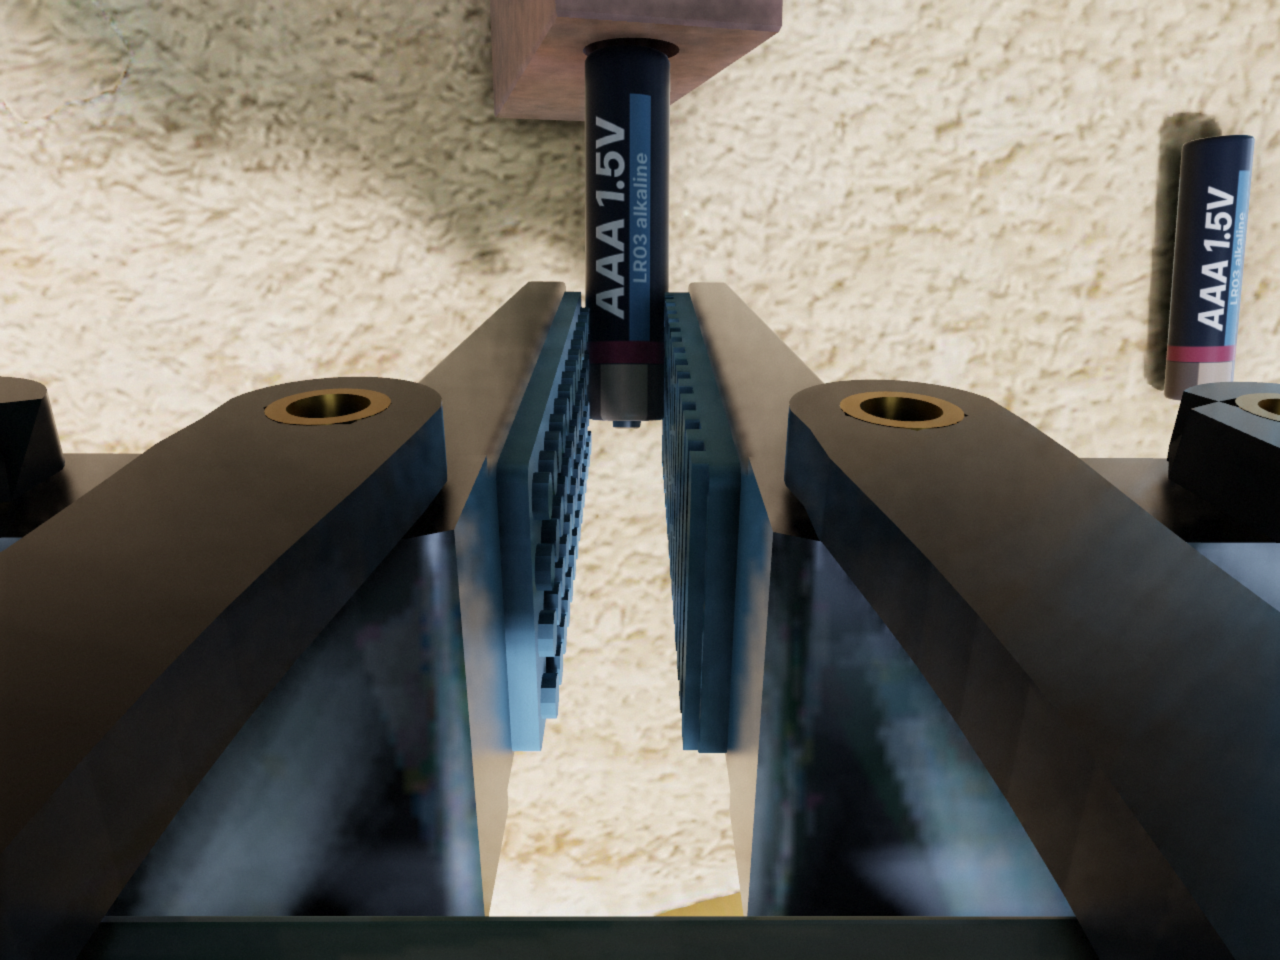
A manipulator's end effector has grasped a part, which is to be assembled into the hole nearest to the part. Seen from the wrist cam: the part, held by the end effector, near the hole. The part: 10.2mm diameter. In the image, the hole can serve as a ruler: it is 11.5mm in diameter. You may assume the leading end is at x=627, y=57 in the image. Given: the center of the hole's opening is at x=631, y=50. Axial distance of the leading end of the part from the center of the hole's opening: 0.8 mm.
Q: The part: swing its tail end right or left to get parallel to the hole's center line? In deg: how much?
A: Right, 1°
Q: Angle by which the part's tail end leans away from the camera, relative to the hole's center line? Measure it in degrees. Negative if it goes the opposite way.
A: -6
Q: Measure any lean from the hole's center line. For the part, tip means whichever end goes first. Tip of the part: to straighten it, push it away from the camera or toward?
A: Toward
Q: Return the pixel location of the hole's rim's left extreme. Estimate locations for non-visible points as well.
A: x=582, y=51
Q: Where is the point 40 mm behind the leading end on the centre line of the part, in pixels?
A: x=626, y=392
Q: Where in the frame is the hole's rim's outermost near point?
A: x=631, y=37
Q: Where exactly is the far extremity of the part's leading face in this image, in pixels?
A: x=627, y=72
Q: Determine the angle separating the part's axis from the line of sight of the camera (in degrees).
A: 71°
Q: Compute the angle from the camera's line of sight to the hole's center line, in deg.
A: 76°
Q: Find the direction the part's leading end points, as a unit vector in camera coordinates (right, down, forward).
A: [0.00, -1.00, -0.10]
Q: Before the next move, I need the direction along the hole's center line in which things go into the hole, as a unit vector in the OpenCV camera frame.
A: [-0.01, -0.98, -0.20]
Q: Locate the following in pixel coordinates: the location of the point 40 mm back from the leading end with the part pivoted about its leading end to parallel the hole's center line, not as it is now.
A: x=631, y=390
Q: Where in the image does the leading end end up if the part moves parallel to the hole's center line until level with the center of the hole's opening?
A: x=627, y=50
